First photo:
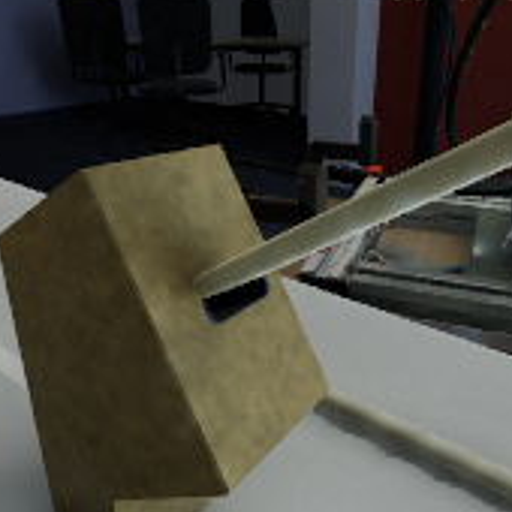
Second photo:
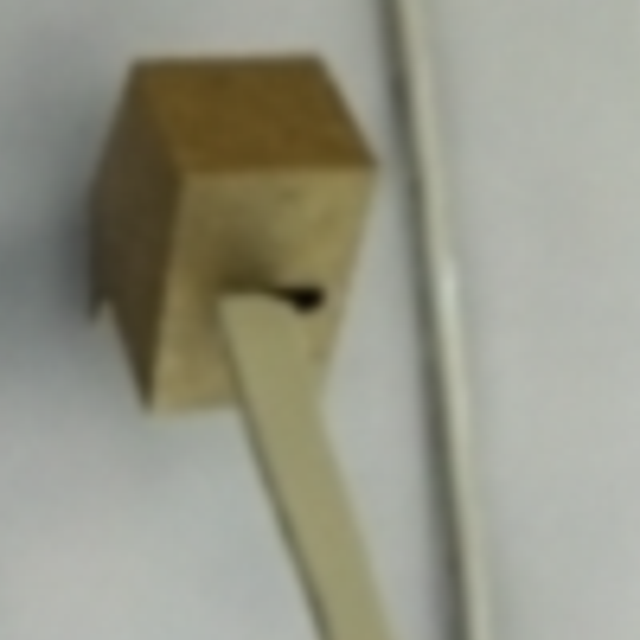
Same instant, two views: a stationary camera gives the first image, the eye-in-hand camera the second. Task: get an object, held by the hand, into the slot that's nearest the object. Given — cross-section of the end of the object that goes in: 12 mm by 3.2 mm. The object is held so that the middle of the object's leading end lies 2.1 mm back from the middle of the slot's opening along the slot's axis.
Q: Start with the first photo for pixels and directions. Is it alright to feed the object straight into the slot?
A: Not yet. Swing the object's rear end 7° away from the camera, pivoting on its leading end. Roll it 5° counterclockwise, as seen from its rear end. Shift the object 3 mm down in the image and 5 mm away from the camera. Then slide it straight in.
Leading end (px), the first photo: (217, 282)
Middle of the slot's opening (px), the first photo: (238, 293)
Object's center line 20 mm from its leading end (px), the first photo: (310, 238)
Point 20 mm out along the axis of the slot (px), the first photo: (338, 255)
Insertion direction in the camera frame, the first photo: [-0.73, 0.34, 0.60]
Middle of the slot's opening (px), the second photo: (275, 301)
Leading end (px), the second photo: (249, 297)
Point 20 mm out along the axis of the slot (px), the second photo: (314, 396)
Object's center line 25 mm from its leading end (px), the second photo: (278, 416)
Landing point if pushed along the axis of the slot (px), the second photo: (245, 287)
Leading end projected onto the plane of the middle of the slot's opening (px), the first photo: (208, 286)
